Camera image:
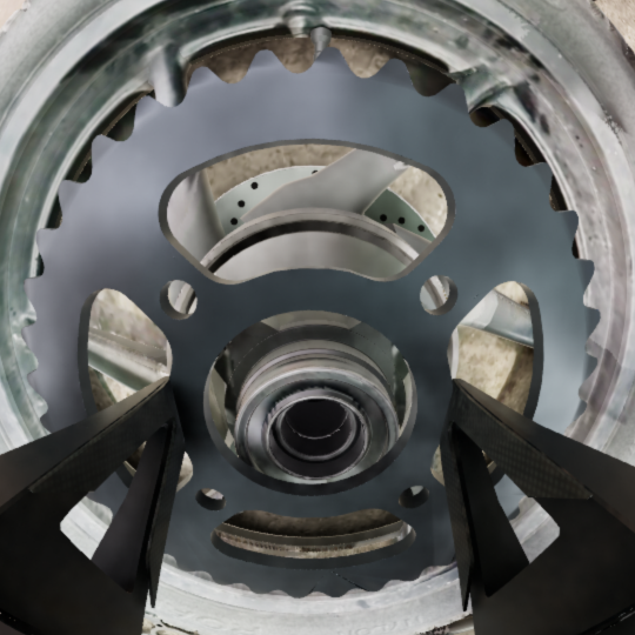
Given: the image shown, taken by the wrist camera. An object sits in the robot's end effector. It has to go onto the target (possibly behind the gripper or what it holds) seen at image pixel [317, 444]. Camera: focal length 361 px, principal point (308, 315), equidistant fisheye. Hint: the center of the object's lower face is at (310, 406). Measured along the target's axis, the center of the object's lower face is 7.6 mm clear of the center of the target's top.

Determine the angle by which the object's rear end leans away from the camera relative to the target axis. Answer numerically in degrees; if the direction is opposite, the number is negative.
1
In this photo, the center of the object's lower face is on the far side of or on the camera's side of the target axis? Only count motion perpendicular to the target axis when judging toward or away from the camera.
camera's side
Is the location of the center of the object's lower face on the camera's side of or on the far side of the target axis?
camera's side
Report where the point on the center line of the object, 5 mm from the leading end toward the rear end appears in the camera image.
(310, 414)
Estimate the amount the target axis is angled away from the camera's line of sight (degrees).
34
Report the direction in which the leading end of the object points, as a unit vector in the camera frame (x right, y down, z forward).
[0.01, -0.25, 0.97]
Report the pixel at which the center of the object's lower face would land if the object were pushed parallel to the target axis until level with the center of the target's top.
(310, 394)
